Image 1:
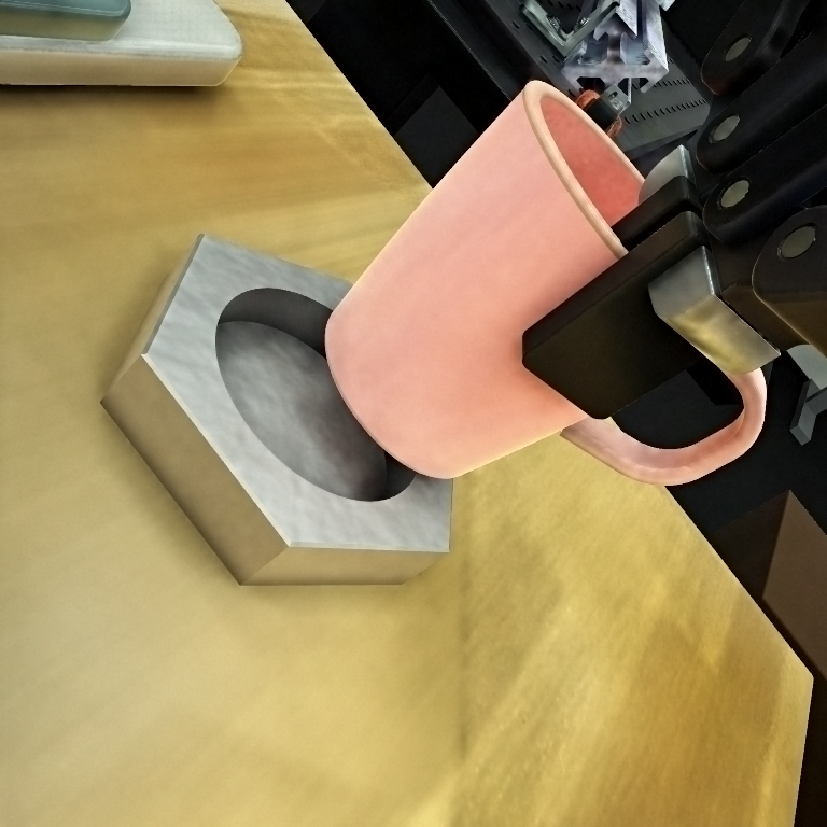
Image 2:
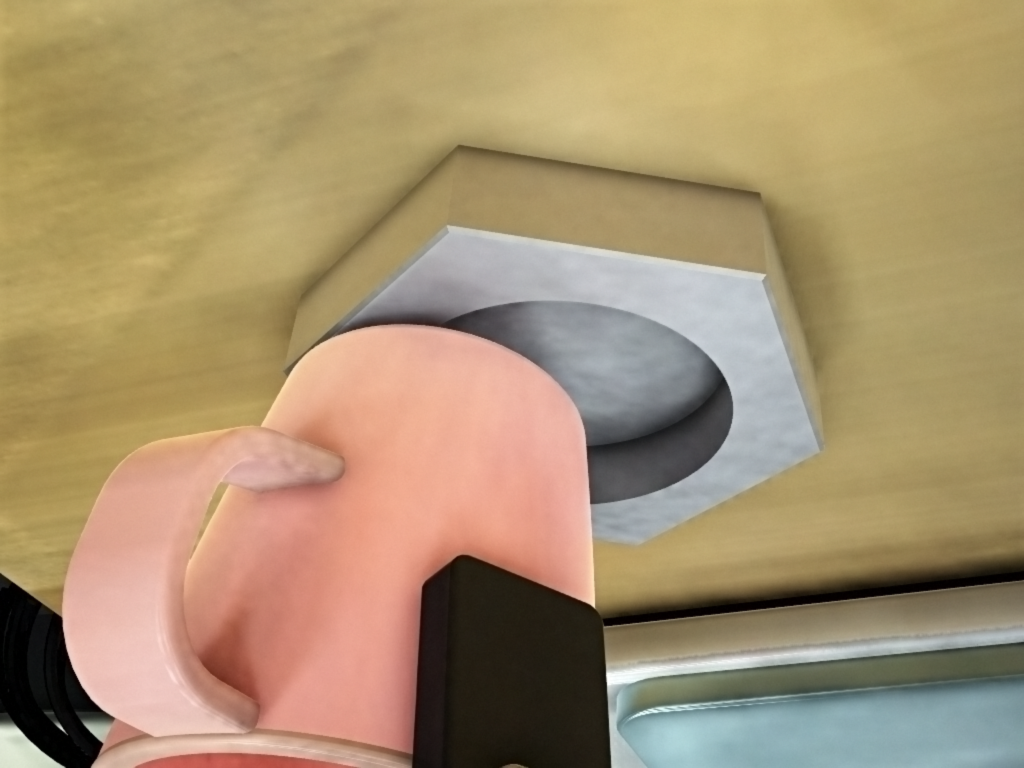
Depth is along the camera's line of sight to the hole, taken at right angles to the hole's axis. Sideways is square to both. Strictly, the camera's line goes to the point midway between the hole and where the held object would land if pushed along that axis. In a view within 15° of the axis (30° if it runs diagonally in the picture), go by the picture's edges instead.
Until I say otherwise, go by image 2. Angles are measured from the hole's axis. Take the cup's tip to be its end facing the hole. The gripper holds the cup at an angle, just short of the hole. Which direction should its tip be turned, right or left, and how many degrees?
Left, 4 degrees
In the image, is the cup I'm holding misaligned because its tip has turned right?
Yes
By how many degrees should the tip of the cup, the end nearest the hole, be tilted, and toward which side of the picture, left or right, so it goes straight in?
4° to the left
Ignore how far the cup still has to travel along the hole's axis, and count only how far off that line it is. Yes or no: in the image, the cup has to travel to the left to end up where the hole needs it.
No
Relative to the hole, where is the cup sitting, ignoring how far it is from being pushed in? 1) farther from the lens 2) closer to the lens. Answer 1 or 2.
2
